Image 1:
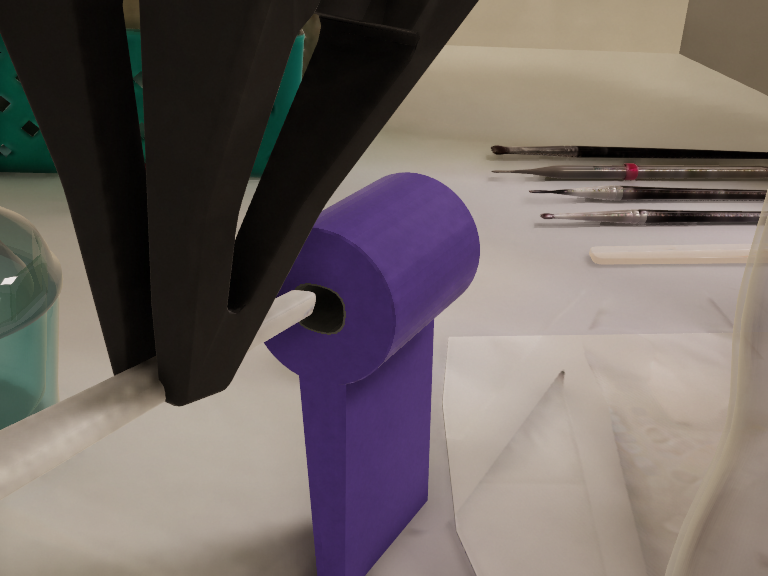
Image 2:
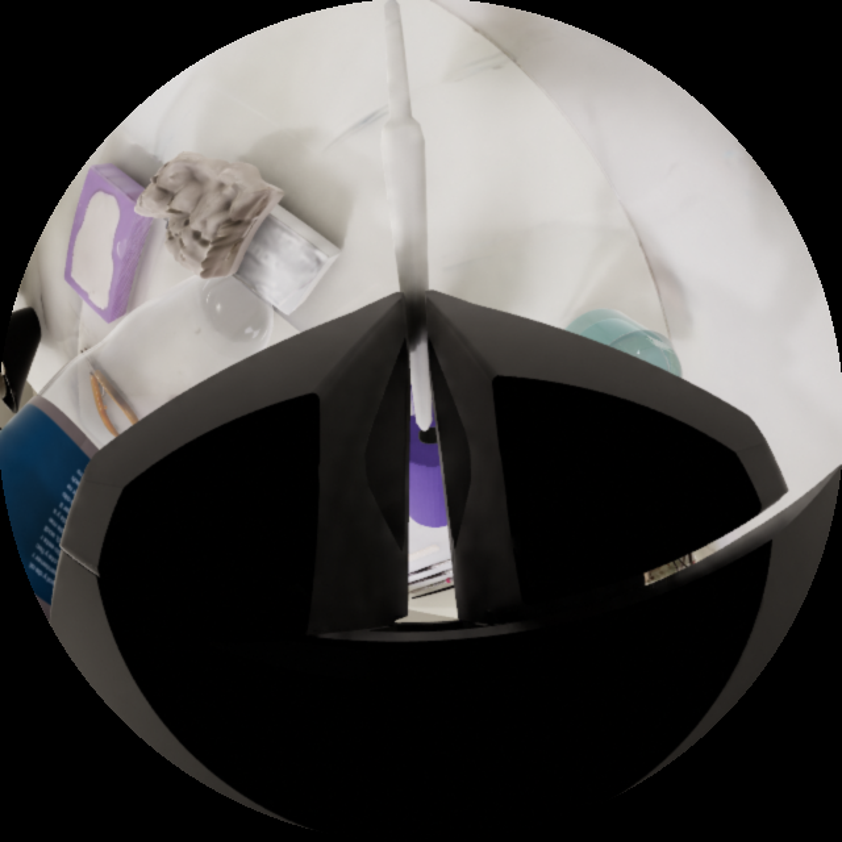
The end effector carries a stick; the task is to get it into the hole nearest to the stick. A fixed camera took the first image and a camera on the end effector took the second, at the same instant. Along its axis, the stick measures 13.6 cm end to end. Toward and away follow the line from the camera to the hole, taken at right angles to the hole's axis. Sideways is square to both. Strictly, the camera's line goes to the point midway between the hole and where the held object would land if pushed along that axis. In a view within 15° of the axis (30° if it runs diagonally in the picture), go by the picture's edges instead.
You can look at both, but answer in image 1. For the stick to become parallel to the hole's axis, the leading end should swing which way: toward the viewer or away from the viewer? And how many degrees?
Toward, 3°

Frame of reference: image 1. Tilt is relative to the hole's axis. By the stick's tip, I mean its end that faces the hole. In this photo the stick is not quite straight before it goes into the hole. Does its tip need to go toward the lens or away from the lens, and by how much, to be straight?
Toward the lens, 3°

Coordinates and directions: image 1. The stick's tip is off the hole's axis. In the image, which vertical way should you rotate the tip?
Up

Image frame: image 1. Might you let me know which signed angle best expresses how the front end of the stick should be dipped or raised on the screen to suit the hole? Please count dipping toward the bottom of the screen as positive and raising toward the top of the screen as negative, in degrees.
-3°

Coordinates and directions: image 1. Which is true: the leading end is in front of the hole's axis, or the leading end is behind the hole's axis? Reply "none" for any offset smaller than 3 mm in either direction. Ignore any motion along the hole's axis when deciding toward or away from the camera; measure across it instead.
In front

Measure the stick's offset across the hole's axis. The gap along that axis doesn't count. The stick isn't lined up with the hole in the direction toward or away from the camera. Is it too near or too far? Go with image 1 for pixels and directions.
Too near
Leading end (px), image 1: (310,297)
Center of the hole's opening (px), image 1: (318,309)
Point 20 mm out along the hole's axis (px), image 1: (265,346)
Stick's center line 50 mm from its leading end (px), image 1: (147,384)
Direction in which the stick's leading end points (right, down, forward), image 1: [0.42, -0.25, 0.87]
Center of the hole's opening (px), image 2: (432,435)
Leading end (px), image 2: (424,428)
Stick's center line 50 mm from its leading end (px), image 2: (414,294)
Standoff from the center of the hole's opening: 9.7 mm
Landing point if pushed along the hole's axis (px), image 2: (426,447)
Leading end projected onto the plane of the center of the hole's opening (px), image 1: (334,281)

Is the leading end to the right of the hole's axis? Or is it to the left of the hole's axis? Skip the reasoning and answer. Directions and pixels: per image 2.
Left

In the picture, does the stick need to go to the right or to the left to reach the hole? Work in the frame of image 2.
It needs to go to the right.

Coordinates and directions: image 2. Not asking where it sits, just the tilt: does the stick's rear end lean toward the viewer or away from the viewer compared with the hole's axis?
Toward
